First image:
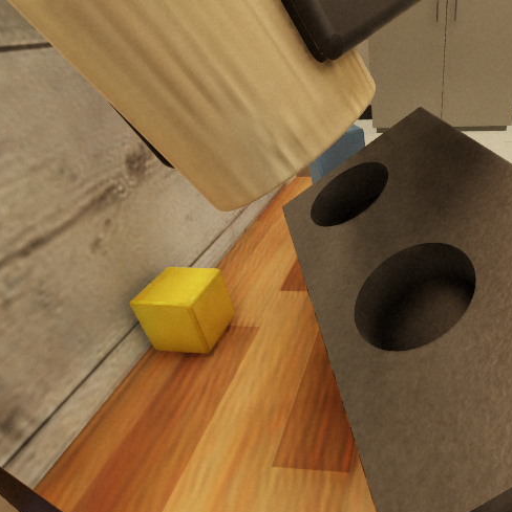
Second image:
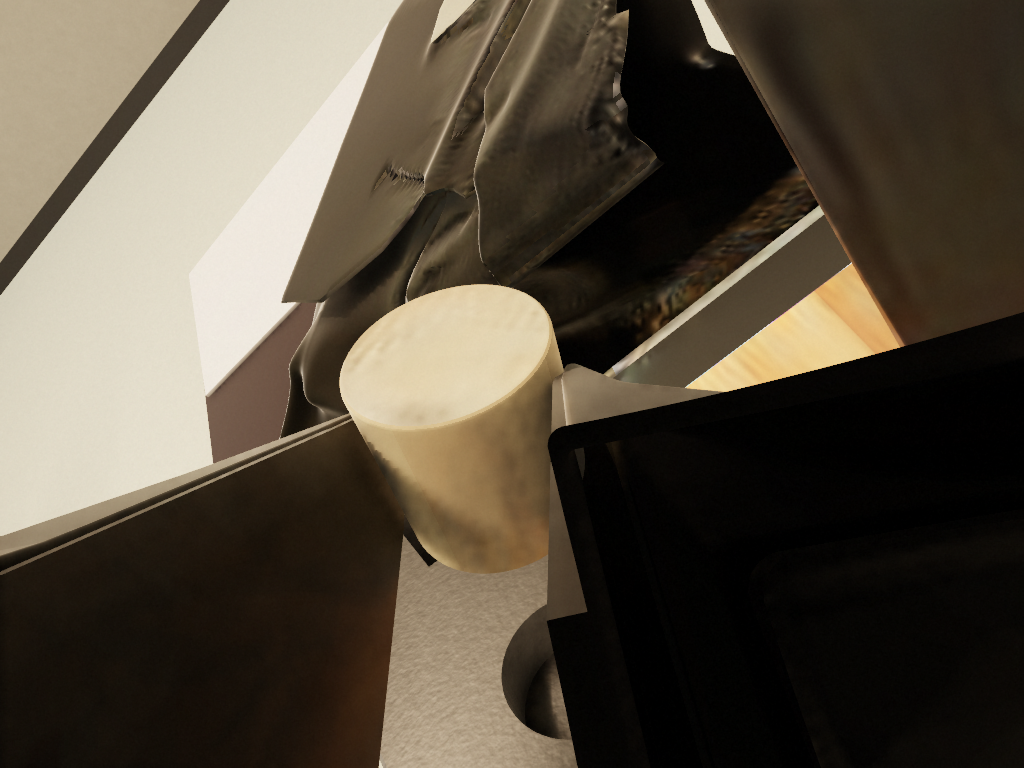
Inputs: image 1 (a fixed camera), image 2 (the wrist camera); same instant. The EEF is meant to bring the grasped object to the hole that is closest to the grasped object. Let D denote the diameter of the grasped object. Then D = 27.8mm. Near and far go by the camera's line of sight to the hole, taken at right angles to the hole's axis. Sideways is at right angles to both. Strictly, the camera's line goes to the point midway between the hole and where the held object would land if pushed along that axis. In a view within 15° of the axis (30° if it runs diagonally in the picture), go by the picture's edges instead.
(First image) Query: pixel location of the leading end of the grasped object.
[293, 146]

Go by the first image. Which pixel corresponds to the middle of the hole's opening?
[410, 292]

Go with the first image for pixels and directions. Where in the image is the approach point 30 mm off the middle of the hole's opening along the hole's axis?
[335, 187]

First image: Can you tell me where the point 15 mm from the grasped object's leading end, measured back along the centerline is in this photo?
[211, 37]

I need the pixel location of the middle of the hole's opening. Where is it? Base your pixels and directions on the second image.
[576, 659]

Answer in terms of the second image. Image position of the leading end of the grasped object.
[501, 495]

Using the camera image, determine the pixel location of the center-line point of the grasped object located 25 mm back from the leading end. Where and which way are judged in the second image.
[453, 374]

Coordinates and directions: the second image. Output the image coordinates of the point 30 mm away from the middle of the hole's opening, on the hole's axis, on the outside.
[523, 551]

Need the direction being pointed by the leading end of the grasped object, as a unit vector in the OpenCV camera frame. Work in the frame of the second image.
[0.24, 0.73, 0.64]

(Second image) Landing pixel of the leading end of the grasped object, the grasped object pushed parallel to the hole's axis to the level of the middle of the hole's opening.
[573, 646]

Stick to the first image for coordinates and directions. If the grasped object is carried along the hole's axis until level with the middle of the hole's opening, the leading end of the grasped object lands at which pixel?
[410, 303]

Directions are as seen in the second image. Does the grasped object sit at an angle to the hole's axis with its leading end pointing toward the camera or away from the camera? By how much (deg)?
Away, 7°

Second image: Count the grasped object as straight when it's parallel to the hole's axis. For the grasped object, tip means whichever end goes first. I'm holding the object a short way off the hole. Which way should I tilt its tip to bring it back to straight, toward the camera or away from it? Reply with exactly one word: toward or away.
toward

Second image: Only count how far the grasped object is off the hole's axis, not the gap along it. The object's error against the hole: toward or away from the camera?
Away

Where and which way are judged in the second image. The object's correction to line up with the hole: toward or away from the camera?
Toward

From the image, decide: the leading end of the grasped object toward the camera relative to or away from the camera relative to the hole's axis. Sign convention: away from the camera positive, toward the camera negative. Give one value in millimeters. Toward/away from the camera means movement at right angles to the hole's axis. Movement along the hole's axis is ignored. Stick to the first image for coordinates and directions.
-2

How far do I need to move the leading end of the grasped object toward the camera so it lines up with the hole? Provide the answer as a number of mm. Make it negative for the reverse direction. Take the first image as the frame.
-2
